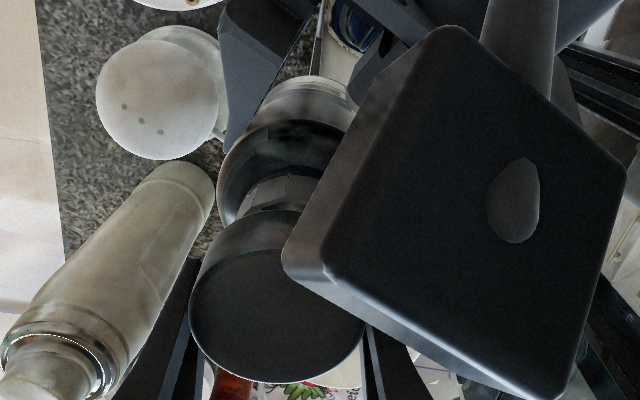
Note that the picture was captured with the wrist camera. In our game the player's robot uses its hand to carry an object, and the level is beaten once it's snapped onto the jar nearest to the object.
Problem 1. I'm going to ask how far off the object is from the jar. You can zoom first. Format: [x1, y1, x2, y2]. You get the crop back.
[170, 130, 440, 400]
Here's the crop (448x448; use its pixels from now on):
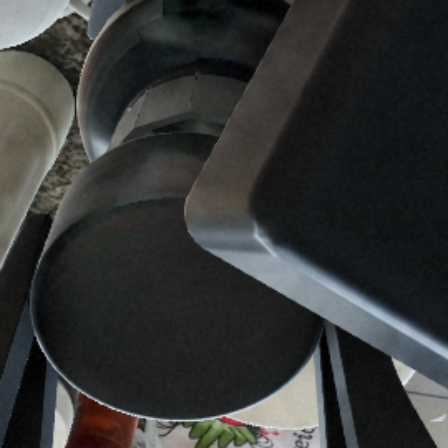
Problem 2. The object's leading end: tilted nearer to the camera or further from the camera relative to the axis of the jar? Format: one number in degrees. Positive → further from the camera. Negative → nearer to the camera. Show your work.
Leading end at (186, 242)
20 mm back along its center line: (180, 321)
If it were straight, that would be at (173, 322)
The difference has a component of 1.8 px nearer to the camera
At about 4.77 px/mm, that's 1.8 / 4.77 = 0.4 mm
Its back end leans asin(0.4 / 20) = 1° that way, so its leading end points further from the camera
Final answer: +1
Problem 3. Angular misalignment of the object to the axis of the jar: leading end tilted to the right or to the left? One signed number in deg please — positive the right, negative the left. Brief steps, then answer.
Leading end at (186, 242)
20 mm back along its center line: (180, 321)
If it were straight, that would be at (173, 322)
The difference has a component of 7.3 px to the right
At about 6.4 px/mm, that's 7.3 / 6.4 = 1.1 mm
Its back end leans asin(1.1 / 20) = 3° that way, so its leading end points to the left
Final answer: -3
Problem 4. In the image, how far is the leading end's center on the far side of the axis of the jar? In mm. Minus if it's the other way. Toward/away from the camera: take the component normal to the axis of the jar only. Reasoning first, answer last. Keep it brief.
Leading end at (186, 242), jar at (202, 208)
Gap along the axis ≈ 8.7 mm
Pushed straight on, it lands at (190, 214)
Its miss has a component of 7.7 px further from the camera
Scale that way ≈ 4.29 px/mm
Offset = 7.7 / 4.29 = 1.8 mm
Final answer: +1.8
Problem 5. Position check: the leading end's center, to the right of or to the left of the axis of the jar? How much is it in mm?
2.0 mm left
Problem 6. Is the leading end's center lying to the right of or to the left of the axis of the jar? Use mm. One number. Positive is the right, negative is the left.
-2.0
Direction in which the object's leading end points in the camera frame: [-0.03, -0.46, 0.89]
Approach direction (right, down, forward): [0.03, -0.47, 0.88]
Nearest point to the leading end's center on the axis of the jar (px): (198, 236)
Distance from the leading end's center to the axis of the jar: 2.7 mm
